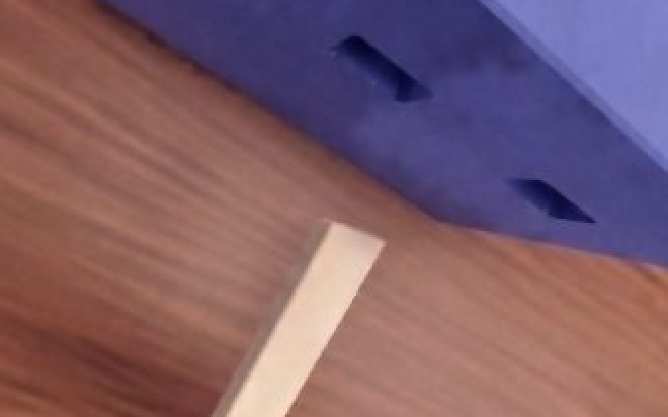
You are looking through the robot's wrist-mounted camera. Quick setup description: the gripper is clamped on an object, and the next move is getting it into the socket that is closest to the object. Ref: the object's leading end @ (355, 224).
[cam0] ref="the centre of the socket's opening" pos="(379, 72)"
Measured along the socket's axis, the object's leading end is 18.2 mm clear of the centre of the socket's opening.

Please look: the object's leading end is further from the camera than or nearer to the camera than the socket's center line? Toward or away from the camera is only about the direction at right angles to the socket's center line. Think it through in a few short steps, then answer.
Leading end at (355, 224), socket at (379, 72)
Gap along the axis ≈ 18.2 mm
Pushed straight in, it lands at (432, 84)
Its miss has a component of 16.2 px nearer to the camera
Scale that way ≈ 2.96 px/mm
Offset = 16.2 / 2.96 = 5.5 mm
So: nearer
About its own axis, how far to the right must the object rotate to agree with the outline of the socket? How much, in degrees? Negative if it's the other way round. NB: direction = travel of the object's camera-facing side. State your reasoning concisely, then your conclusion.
Across its leading end, its midline runs from (332, 209) to (378, 238)
Matched to the socket, that would run from (331, 209) to (378, 238)
So it's rolled about 1° to the right
So: -1
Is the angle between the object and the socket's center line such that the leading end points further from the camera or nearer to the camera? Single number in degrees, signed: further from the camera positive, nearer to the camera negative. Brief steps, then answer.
Leading end at (355, 224)
20 mm back along its center line: (281, 362)
If it were straight, that would be at (280, 361)
The difference has a component of 0.9 px nearer to the camera
At about 1.47 px/mm, that's 0.9 / 1.47 = 0.6 mm
Its rear end leans asin(0.6 / 20) = 2° that way, so its leading end points further from the camera
So: 2
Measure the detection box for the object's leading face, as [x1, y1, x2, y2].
[324, 208, 388, 241]
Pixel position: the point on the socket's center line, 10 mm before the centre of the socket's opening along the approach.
(341, 145)
